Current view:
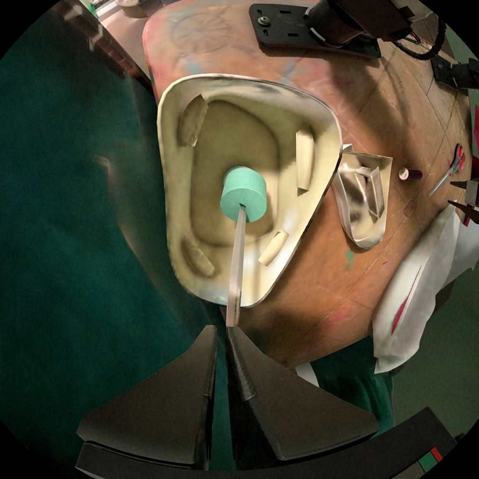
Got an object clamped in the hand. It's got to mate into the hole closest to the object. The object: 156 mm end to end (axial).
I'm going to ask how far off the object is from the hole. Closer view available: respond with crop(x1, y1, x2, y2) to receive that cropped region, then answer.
crop(200, 170, 300, 270)
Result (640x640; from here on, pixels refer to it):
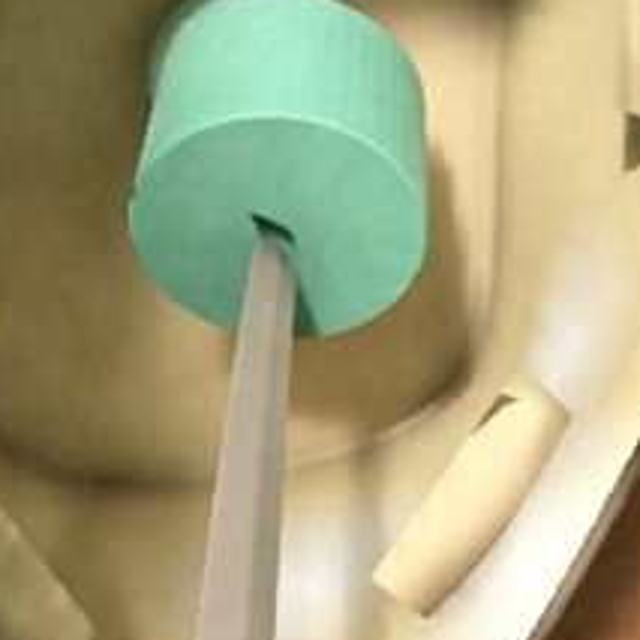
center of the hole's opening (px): (277,236)
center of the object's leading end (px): (276,250)
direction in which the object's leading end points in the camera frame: [0.06, -0.62, 0.78]
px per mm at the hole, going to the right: 6.6
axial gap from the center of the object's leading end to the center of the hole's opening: 1.2 mm
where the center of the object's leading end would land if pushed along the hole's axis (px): (277,245)

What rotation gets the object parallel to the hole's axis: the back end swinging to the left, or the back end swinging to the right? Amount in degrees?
0.6° left

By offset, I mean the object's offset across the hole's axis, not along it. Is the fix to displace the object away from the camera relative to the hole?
No

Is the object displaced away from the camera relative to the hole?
Yes

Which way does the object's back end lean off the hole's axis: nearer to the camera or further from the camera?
nearer

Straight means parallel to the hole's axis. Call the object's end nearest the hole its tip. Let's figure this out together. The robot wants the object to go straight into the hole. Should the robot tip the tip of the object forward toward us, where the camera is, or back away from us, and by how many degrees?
Forward toward us, 11.7 degrees.
